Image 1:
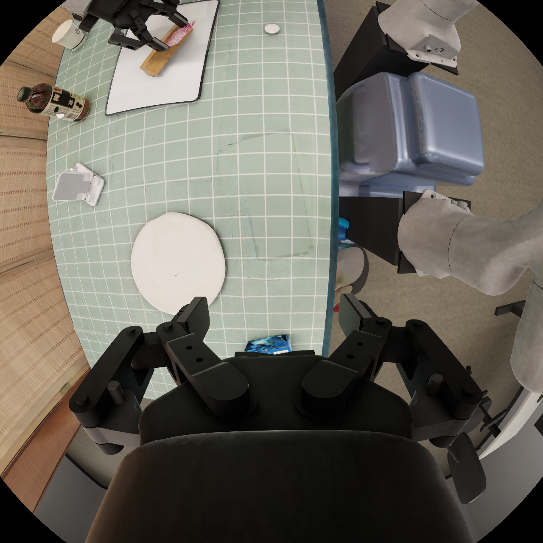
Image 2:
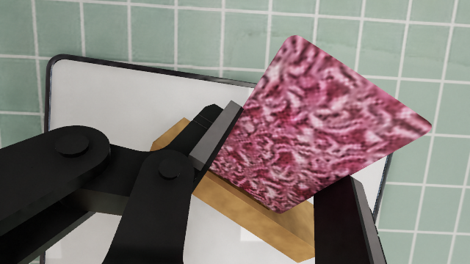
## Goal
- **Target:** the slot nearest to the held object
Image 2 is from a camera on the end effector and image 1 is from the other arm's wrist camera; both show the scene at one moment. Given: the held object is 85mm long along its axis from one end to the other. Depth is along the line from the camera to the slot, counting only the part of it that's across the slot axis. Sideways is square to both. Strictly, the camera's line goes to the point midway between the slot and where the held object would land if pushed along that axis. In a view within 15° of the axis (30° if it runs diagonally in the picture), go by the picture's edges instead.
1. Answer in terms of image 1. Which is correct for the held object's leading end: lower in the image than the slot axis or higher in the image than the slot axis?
lower
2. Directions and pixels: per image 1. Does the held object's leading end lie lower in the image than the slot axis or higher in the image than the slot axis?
lower
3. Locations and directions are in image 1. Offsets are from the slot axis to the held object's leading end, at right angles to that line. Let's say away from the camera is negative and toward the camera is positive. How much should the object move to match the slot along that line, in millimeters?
-6.5 mm
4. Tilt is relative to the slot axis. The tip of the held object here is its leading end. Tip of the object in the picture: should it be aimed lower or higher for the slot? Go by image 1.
higher
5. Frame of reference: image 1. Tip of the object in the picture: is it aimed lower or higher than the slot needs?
lower
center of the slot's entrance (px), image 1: (168,40)
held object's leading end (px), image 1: (166,41)
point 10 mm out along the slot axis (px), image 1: (170,39)
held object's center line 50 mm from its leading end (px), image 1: (177,36)
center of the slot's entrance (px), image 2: (233,184)
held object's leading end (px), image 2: (242,190)
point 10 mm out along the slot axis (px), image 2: (241,175)
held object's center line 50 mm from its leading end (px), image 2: (293,144)
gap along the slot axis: 2.9 mm
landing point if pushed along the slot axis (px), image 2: (240,192)
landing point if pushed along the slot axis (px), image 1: (165,42)
